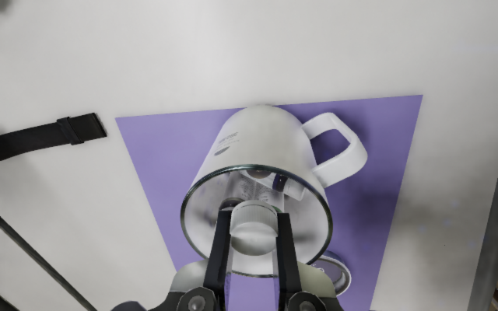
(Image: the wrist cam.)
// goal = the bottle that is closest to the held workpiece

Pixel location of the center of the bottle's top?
x=259, y=167
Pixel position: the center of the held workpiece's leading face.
x=254, y=217
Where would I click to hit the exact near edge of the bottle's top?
x=260, y=155
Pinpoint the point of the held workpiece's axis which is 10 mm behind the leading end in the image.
x=253, y=233
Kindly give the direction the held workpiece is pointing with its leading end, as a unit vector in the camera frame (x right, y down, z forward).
[0.03, -0.50, 0.87]
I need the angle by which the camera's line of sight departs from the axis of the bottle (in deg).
32°
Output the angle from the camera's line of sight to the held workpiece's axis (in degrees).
45°
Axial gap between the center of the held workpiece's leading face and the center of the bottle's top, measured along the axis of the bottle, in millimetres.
33 mm
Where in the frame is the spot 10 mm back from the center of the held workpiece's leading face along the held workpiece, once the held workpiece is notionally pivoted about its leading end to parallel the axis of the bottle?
x=252, y=233
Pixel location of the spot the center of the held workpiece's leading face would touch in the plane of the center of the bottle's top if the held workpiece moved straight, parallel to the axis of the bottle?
x=258, y=177
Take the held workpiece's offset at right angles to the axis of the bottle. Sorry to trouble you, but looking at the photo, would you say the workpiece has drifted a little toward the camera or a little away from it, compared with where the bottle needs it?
away
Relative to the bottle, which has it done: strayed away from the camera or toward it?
away
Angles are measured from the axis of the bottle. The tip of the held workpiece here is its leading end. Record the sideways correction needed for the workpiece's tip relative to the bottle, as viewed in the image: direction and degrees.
Right, 4°
